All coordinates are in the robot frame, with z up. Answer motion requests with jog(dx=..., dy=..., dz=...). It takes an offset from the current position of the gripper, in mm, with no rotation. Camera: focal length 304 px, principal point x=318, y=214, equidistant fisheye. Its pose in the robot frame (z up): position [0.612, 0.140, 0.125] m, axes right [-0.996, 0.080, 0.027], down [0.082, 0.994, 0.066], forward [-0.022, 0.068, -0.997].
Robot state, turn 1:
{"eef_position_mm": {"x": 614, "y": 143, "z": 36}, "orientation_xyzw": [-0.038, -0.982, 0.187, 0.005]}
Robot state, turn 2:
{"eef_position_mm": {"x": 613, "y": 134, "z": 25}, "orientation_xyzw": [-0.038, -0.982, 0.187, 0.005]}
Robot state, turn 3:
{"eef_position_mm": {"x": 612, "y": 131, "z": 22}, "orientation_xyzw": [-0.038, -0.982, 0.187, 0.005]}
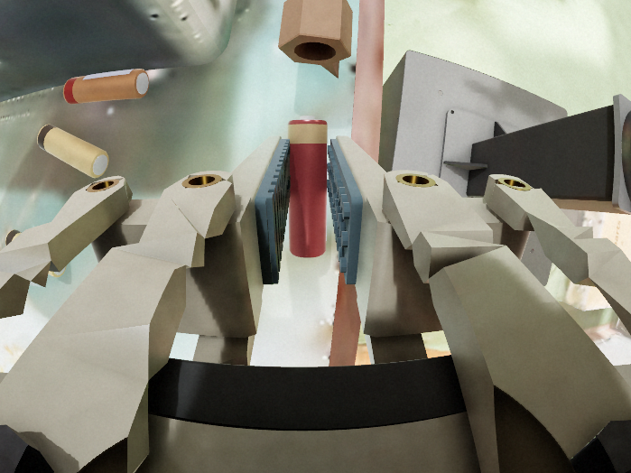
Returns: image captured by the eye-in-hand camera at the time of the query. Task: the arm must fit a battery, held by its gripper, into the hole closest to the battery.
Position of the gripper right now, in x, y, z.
{"x": 612, "y": 131, "z": 22}

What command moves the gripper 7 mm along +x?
jog(dx=7, dy=0, dz=0)

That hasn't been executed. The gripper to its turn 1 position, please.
jog(dx=2, dy=12, dz=14)

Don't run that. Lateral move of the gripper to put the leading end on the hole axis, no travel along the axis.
jog(dx=-1, dy=0, dz=4)
